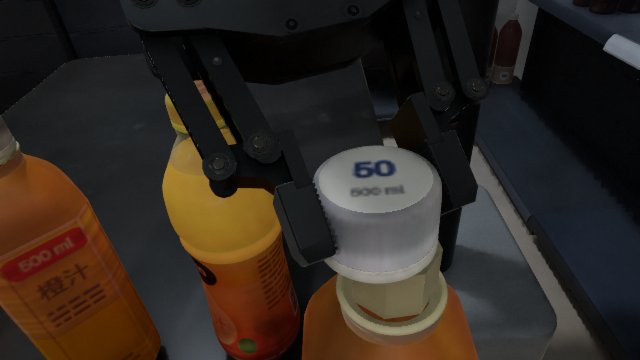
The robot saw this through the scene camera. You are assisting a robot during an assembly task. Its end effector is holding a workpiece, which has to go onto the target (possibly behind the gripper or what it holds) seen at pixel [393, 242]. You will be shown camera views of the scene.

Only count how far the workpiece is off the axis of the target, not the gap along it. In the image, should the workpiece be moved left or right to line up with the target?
Right
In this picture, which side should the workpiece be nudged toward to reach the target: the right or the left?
It should be nudged toward the right.
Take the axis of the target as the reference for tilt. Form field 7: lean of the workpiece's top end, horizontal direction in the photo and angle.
Left, 2°
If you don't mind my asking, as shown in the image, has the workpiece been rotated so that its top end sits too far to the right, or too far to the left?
Its top end sits 2° too far to the left.
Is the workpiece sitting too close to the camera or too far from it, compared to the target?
Too close
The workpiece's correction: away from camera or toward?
Away from the camera.
